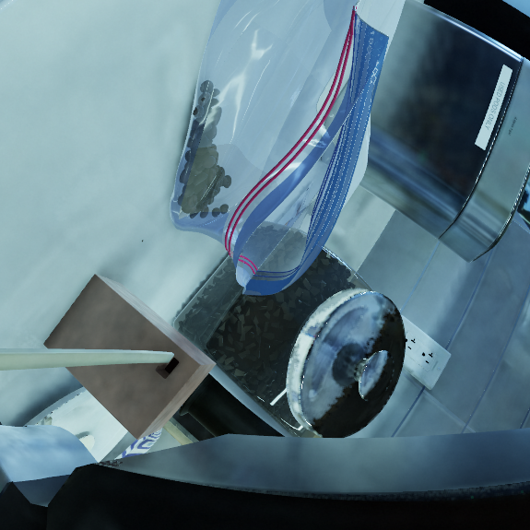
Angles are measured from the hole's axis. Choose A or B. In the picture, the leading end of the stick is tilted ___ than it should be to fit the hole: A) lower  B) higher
B
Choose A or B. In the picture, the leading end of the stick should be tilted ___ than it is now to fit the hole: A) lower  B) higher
A
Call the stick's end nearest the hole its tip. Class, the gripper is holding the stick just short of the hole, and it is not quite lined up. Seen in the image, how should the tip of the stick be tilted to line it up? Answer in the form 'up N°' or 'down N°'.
down 2°
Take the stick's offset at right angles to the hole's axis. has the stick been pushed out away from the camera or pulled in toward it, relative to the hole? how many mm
pulled in toward the camera, 3.1 mm
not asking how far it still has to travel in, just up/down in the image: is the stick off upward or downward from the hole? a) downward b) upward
b
